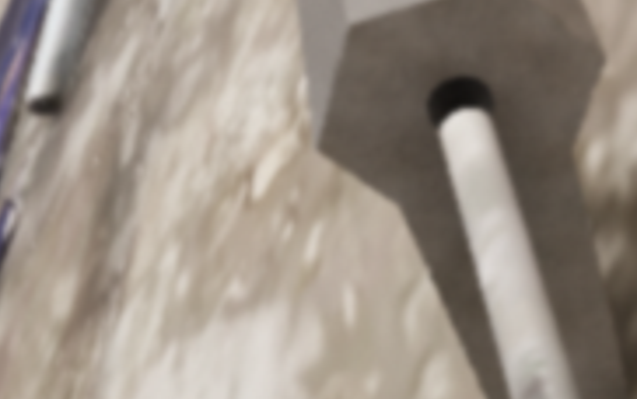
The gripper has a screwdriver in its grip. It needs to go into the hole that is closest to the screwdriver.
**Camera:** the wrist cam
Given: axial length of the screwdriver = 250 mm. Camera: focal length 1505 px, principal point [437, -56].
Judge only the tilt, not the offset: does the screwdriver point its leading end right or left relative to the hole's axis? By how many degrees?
left, 1 degree

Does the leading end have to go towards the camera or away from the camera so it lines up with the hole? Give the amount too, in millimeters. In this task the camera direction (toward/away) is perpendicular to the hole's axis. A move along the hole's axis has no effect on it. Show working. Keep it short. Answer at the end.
Leading end at [466, 129], hole at [460, 105]
Gap along the axis ≈ 8.5 mm
Pushed straight in, it lands at [457, 97]
Its miss has a component of 8.8 px towards the camera
Scale that way ≈ 5.11 px/mm
Offset = 8.8 / 5.11 = 1.7 mm
Final answer: away, 1.7 mm

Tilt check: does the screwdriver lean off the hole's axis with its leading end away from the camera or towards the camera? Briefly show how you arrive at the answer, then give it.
If it were straight, the screwdriver would be seen about 38° from end-on
It's seen about 44° from end-on
Its back end leans 44 - 38 = 6° away from the camera, so its leading end points towards the camera
Final answer: towards

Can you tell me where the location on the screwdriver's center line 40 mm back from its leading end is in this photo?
[526, 332]

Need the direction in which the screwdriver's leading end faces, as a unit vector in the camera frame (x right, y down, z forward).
[-0.18, -0.57, 0.80]

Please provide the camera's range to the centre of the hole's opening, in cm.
23.9 cm

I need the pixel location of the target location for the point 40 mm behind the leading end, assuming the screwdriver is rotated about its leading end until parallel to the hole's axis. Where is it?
[515, 312]

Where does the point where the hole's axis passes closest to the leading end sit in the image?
[469, 137]
